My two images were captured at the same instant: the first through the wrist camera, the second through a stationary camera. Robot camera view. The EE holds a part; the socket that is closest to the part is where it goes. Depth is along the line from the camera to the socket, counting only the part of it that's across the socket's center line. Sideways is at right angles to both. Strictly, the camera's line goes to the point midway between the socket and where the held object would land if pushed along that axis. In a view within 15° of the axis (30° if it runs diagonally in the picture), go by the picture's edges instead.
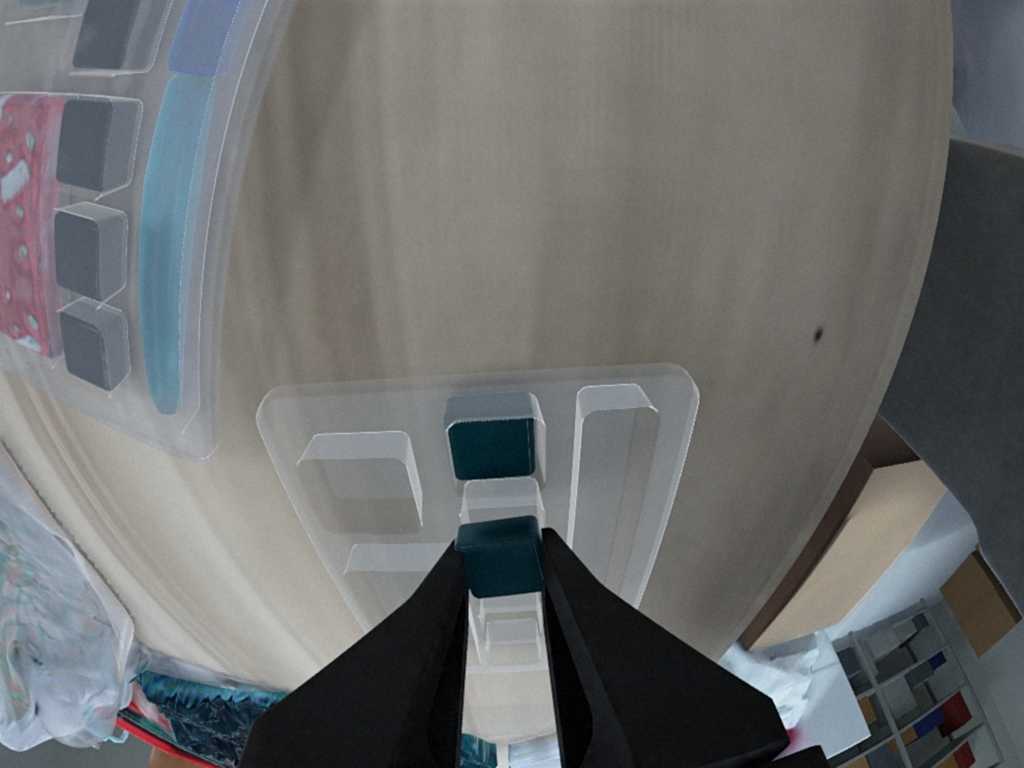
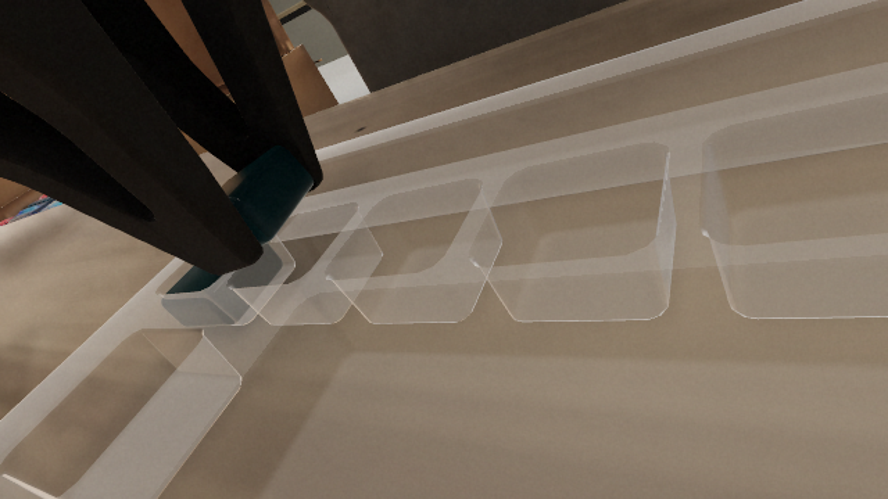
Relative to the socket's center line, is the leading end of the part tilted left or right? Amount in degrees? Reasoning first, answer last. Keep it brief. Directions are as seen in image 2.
Leading end at [267, 226]
10 mm back along its center line: [227, 187]
If it were straight, that would be at [233, 183]
The difference has a component of 7.7 px left
At about 5.7 px/mm, that's 7.7 / 5.7 = 1.4 mm
Its back end leans asin(1.4 / 10) = 8° that way, so its leading end points right
=> right, 8°
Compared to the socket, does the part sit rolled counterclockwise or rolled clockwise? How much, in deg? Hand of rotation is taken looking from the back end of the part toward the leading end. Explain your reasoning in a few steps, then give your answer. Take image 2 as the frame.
Across its leading end, its midline runs from [240, 261] to [291, 195]
Matched to the socket, that would run from [235, 263] to [295, 192]
So it's rolled about 9° counterclockwise
=> counterclockwise, 9°
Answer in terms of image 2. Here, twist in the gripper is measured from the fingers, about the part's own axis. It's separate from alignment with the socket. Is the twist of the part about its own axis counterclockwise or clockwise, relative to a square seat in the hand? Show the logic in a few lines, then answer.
Across its leading end, its midline runs from [240, 261] to [291, 195]
Square in the fingers, that would run from [234, 264] to [296, 192]
So it's rolled about 11° counterclockwise
=> counterclockwise
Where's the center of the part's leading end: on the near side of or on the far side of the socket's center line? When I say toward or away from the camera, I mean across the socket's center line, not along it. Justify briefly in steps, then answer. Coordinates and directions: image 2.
Image 2: leading end at [267, 226], socket at [292, 244]
Image 1: leading end at [504, 545], socket at [503, 536]
Let g be the gap along the axis, d the offset away from image 2's camera, and s the offset to the right in image 2
s ≈ -1.5 mm
In image 2 it looks 5.6 mm out along the axis: 0.93 g + 0.35 d = 5.6
In image 1 it looks 2.3 mm out along the axis: 0.78 g - 0.53 d + 0.33 s = 2.3
Solving: g = 5.2 mm, d = 2.3 mm
=> far side
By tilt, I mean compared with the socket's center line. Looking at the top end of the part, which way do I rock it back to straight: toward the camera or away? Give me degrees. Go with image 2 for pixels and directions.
Toward the camera, 7°
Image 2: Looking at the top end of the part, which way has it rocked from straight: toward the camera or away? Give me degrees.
Away from the camera, 7°
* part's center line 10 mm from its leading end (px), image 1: [503, 572]
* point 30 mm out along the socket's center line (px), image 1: [509, 635]
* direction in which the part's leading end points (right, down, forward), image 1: [0.00, -0.37, 0.93]
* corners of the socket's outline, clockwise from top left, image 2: [287, 216], [363, 201], [299, 282], [220, 288]
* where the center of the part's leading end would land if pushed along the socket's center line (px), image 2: [283, 245]
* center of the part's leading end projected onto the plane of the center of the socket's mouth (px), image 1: [503, 530]
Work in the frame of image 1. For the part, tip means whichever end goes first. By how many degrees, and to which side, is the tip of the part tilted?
3° to the right
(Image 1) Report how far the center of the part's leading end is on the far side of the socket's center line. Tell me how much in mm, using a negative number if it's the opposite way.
-2.7
